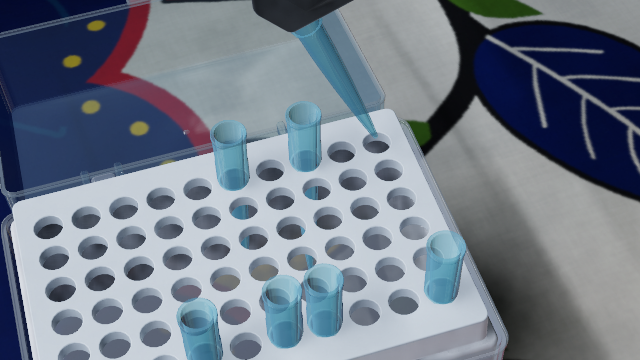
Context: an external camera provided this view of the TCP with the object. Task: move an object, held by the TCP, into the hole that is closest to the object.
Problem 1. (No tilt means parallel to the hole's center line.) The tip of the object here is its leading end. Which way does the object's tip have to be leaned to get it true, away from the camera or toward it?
Toward
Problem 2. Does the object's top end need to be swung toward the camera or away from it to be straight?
The top end needs to be swung away from the camera.
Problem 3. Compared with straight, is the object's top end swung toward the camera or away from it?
The top end is swung toward the camera.
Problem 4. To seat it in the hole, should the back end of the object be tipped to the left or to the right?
right
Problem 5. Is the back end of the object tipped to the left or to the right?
left
